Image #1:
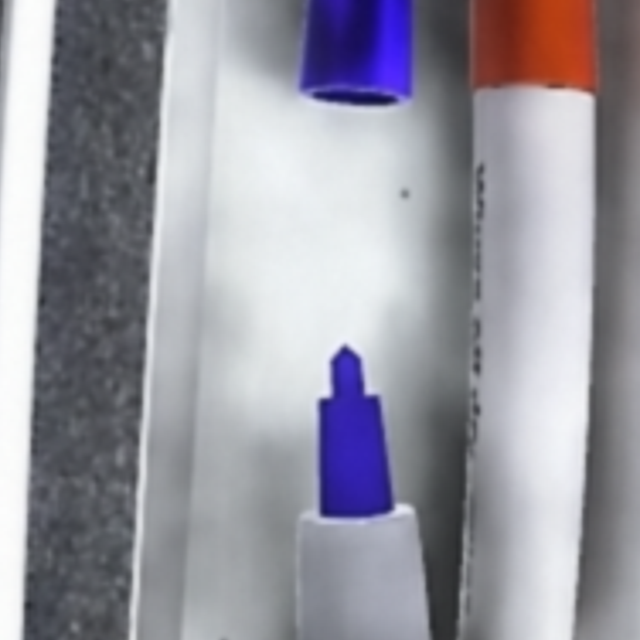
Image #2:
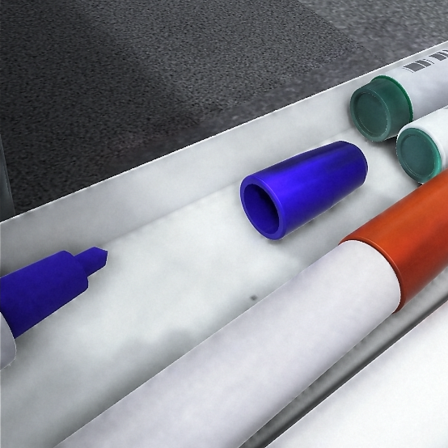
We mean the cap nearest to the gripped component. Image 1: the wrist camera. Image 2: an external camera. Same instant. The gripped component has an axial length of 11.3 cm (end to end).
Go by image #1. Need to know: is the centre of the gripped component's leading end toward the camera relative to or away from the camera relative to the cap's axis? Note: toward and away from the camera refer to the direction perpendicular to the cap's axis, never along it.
Toward

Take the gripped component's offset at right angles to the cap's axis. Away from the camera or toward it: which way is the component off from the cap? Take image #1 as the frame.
toward

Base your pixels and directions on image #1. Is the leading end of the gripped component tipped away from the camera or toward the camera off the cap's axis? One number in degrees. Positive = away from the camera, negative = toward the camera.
0

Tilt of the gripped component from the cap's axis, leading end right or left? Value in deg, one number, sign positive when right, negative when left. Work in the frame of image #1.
-9

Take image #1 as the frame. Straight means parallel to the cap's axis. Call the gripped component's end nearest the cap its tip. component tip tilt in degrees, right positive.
-9
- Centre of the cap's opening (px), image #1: (354, 97)
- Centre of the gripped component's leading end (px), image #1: (344, 343)
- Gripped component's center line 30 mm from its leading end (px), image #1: (360, 571)
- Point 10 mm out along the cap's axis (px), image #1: (350, 169)
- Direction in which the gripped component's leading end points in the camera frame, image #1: [-0.09, -0.99, -0.14]
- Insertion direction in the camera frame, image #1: [0.06, -0.98, -0.17]
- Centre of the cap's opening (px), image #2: (261, 209)
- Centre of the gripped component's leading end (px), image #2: (108, 251)
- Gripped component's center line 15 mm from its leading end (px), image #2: (28, 295)
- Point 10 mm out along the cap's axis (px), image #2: (222, 229)
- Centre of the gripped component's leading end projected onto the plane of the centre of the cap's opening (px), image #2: (256, 180)
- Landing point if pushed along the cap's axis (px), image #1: (360, 88)
